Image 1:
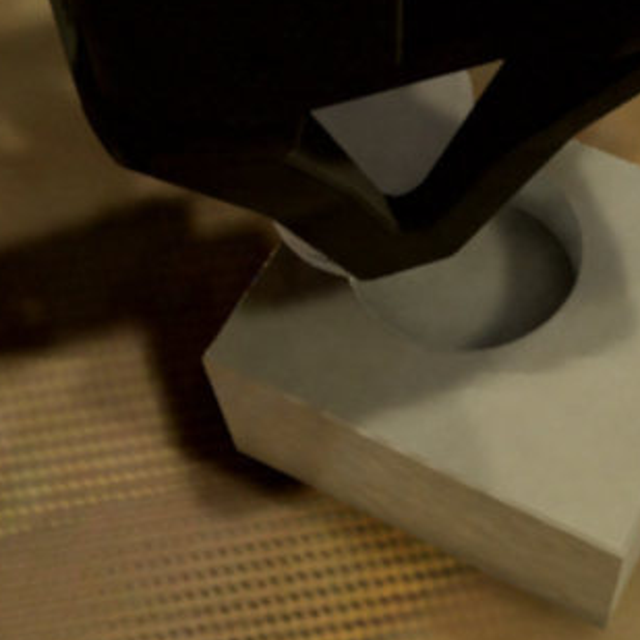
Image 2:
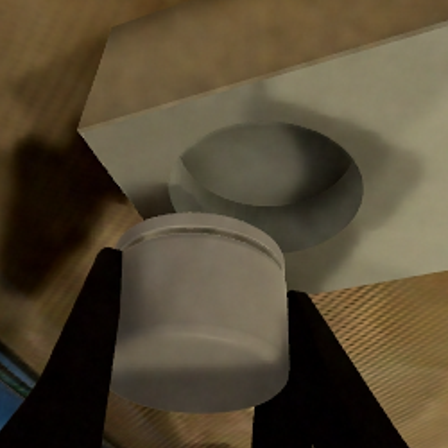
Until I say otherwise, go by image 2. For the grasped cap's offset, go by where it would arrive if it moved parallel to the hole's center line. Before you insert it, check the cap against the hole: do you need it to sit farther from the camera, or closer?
Closer
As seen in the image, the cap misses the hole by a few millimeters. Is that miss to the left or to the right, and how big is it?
To the left, 11.2 mm
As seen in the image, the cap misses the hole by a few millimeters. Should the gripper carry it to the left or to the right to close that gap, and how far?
To the right, 11.2 mm
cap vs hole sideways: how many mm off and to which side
11.2 mm, left
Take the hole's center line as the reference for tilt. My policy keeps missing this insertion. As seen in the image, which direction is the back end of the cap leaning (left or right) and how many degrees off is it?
Right, 2 degrees
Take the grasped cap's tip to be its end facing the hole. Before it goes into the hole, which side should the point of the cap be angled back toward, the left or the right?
It should be angled back toward the right.
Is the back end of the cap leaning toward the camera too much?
No
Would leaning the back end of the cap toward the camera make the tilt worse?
No
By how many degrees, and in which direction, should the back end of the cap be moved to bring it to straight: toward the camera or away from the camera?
5°, toward the camera
